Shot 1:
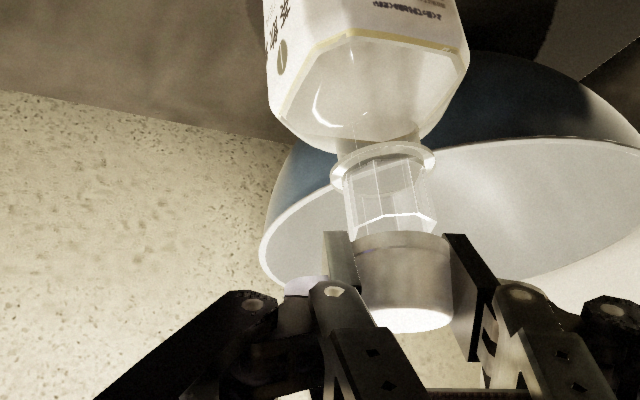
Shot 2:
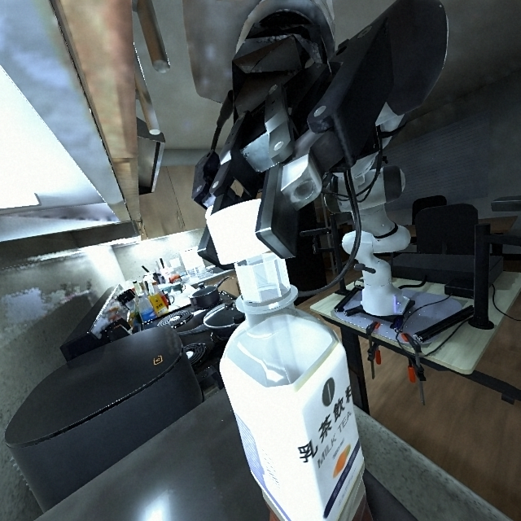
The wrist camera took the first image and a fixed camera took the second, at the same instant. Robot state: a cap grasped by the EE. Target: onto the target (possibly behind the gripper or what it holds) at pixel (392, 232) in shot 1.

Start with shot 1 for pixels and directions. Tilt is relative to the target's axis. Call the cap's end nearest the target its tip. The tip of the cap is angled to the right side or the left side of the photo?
It is angled to the right side.
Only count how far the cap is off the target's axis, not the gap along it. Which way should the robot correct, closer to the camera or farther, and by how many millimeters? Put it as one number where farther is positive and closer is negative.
-4.7 mm
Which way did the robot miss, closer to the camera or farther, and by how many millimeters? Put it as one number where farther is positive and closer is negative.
+4.7 mm
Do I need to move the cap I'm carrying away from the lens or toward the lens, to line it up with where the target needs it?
I need to move it toward the lens.
